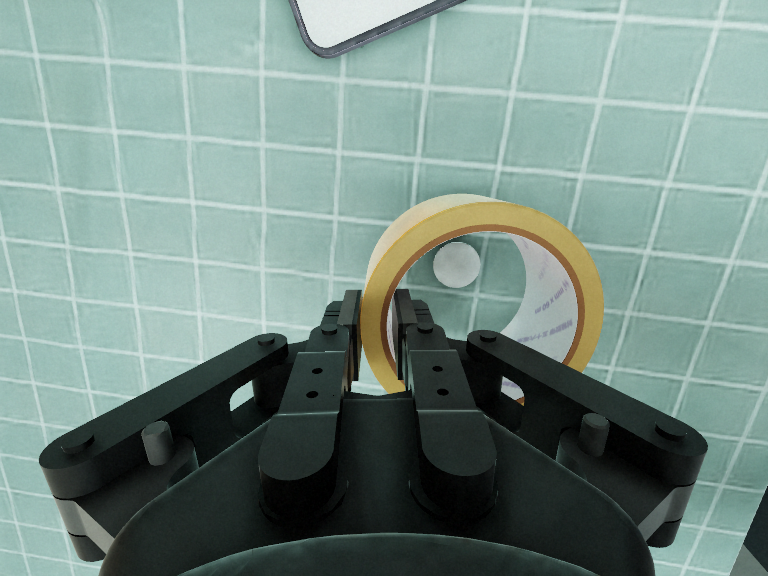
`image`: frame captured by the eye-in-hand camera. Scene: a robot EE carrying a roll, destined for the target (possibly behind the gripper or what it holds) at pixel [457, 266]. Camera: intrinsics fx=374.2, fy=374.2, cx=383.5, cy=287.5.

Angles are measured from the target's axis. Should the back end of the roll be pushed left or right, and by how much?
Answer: Left, 6°

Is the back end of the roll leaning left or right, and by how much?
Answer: Right, 6°

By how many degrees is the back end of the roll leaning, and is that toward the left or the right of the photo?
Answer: 6°, toward the right.

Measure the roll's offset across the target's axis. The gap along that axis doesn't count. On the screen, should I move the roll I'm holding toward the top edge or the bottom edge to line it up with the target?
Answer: top

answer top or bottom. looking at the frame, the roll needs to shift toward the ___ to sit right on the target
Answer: top

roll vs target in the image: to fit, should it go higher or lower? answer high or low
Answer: high

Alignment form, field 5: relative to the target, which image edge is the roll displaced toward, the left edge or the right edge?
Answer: Left edge

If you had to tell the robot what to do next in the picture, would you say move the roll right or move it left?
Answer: I'd say move it right.
